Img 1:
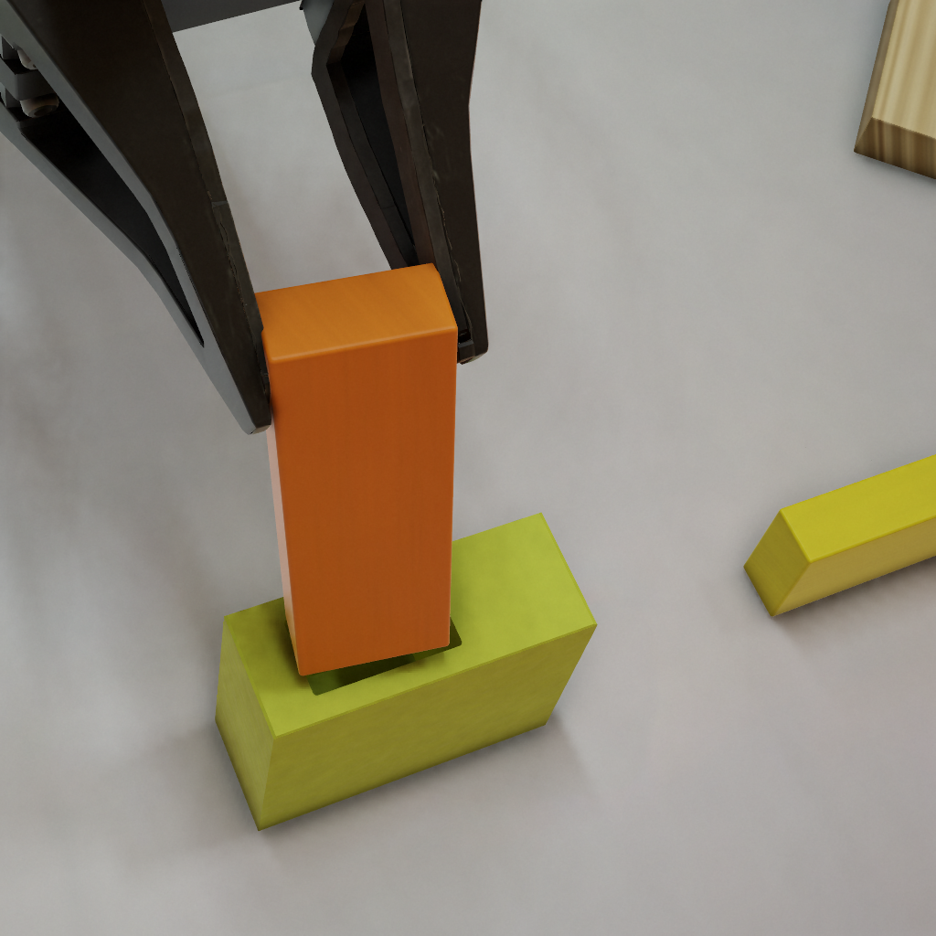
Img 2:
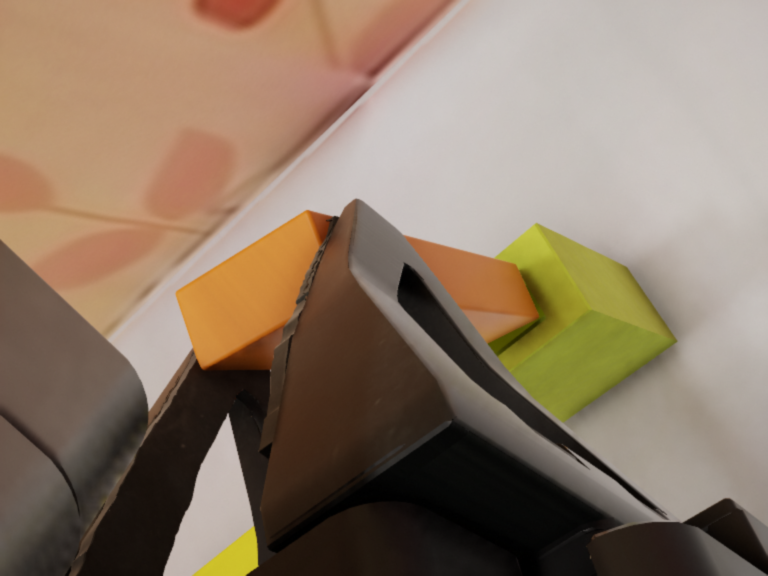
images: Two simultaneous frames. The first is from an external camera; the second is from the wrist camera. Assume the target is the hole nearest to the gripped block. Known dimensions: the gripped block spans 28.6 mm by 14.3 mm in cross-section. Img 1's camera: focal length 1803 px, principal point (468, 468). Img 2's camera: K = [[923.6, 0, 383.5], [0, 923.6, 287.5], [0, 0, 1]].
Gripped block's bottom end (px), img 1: (367, 630)
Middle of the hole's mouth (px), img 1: (373, 632)
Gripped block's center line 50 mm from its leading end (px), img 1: (360, 468)
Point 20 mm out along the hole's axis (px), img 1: (385, 587)
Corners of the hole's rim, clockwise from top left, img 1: (282, 620), (429, 571), (463, 644), (314, 696)
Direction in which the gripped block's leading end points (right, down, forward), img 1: [-0.02, 0.61, 0.79]
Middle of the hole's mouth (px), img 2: (482, 328)
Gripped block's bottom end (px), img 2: (476, 316)
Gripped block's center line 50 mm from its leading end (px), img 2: (374, 305)
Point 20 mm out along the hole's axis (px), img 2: (436, 315)
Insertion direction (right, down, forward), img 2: [0.60, 0.18, 0.78]
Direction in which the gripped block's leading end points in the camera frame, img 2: [0.48, 0.07, 0.88]
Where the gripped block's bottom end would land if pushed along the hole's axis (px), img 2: (487, 319)
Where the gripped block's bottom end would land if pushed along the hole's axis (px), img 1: (364, 641)
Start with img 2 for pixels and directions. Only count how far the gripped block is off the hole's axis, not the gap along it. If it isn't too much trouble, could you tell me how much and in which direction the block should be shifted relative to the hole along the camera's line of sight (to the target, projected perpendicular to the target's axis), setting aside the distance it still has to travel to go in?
0.7 mm away from the camera
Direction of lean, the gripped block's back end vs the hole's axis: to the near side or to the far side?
Near side
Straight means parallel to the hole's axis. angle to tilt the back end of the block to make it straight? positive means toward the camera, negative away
-10°
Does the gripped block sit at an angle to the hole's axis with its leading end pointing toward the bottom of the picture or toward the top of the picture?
Up
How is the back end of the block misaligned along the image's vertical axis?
Tilted down
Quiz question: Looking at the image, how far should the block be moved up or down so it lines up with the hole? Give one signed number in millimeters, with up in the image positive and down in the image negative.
-2.4 mm
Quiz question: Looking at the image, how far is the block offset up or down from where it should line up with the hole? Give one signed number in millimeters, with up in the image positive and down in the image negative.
+2.4 mm
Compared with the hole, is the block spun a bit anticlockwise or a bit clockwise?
clockwise
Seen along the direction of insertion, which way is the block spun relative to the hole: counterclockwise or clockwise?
It's spun clockwise.
